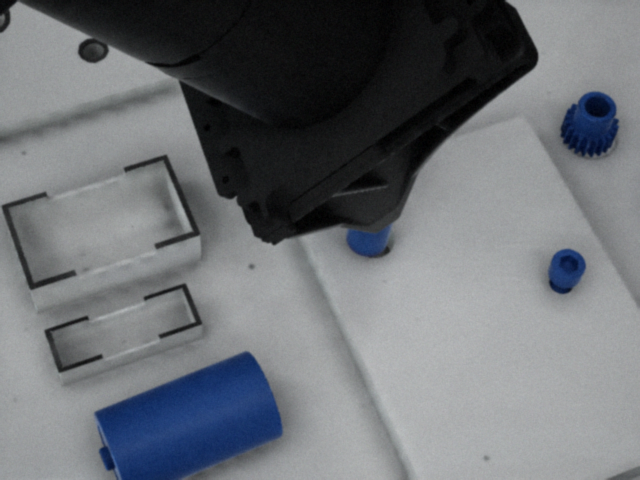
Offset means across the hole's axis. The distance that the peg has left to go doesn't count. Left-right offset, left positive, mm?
2 mm
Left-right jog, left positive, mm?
-2 mm
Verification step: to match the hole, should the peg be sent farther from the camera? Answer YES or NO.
YES
